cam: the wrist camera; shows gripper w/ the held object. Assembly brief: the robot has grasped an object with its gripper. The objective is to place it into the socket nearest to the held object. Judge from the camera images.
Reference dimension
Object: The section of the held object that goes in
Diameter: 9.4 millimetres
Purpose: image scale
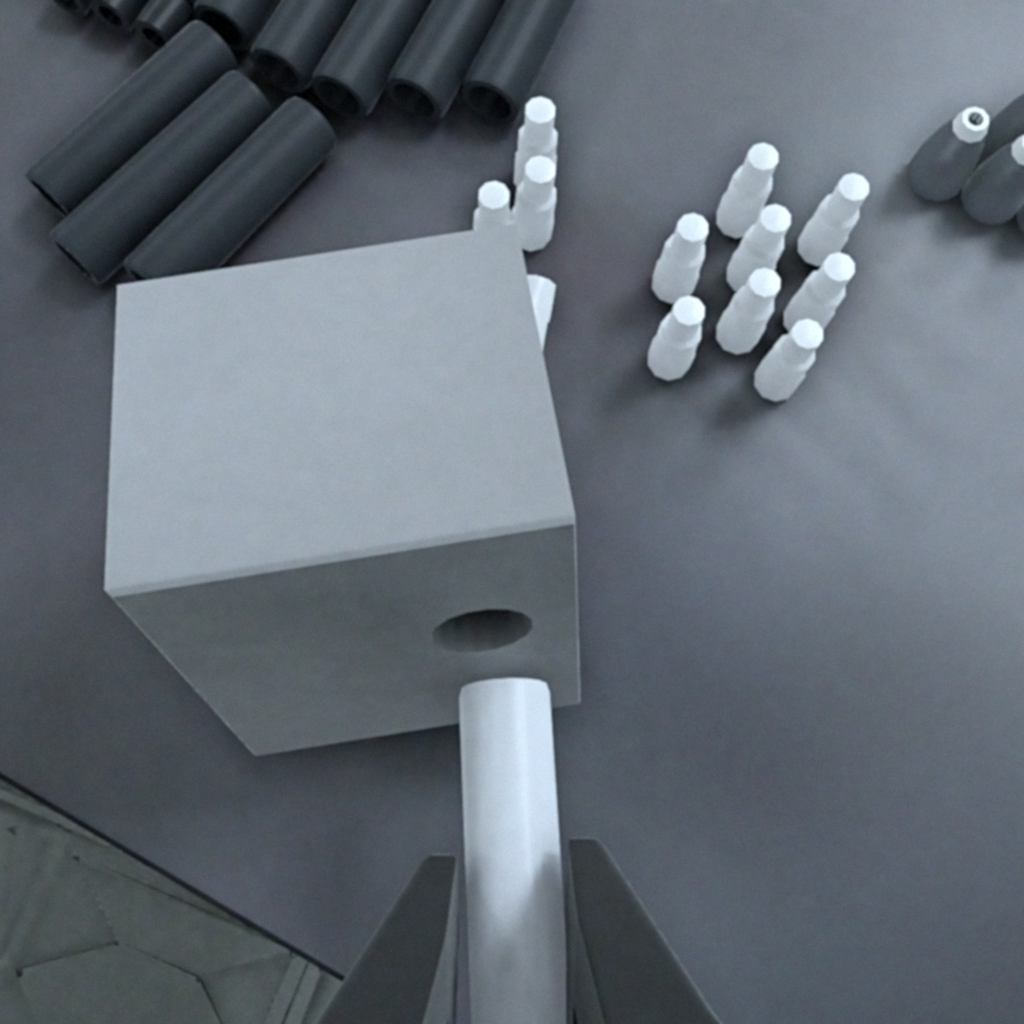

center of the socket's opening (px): (482, 631)
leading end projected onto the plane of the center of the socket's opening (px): (500, 663)
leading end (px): (504, 687)
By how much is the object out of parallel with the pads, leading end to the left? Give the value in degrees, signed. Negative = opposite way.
4
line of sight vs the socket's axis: 66°
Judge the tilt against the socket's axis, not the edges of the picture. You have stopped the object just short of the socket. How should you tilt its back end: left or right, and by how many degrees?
Right, 6°
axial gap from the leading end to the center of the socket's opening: 2.6 mm
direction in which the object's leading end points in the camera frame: [-0.05, -0.94, 0.35]
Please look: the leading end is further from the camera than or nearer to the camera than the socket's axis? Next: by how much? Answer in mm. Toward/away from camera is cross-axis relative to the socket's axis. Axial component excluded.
further, 9.3 mm
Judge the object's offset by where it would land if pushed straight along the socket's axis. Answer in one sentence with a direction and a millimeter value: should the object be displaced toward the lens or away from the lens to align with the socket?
It should be displaced 9.3 mm toward the lens.
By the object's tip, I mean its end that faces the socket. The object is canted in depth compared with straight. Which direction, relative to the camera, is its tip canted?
Toward the camera
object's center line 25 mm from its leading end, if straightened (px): (541, 936)
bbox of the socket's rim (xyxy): [431, 609, 532, 652]
